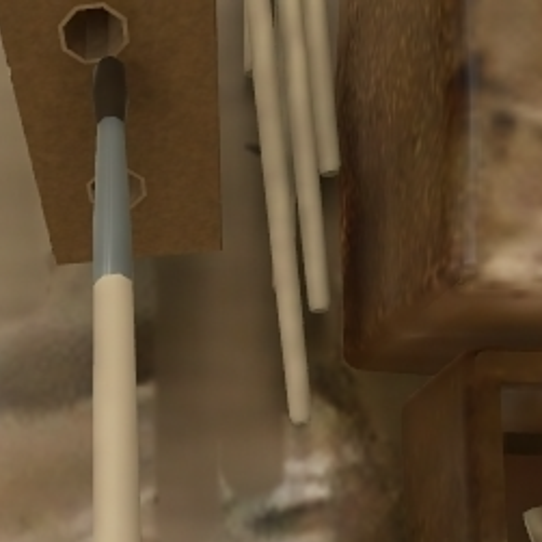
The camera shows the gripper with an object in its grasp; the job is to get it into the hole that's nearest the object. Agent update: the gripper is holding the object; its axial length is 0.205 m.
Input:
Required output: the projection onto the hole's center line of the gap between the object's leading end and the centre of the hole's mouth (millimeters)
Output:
1 mm
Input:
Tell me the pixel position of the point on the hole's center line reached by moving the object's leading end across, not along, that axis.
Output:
(93, 39)
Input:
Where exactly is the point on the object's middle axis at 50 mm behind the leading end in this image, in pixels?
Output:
(113, 272)
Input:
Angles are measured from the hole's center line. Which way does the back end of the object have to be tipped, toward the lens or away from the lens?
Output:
Away from the lens
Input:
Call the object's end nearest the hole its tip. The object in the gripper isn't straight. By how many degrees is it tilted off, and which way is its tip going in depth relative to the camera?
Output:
4°, tip away from the camera
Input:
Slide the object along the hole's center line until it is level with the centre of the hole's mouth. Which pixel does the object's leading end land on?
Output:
(109, 50)
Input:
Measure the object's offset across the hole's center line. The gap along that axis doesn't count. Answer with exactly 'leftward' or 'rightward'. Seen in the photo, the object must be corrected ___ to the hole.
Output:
leftward
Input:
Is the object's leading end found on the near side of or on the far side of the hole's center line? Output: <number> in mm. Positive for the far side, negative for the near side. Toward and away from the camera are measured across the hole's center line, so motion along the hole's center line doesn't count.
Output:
3
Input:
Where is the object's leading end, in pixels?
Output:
(109, 55)
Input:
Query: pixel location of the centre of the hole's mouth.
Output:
(93, 34)
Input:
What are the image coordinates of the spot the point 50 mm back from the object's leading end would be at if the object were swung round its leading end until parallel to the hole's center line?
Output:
(111, 289)
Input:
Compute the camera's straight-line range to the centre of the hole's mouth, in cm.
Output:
20.2 cm
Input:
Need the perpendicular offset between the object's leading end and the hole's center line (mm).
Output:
4 mm
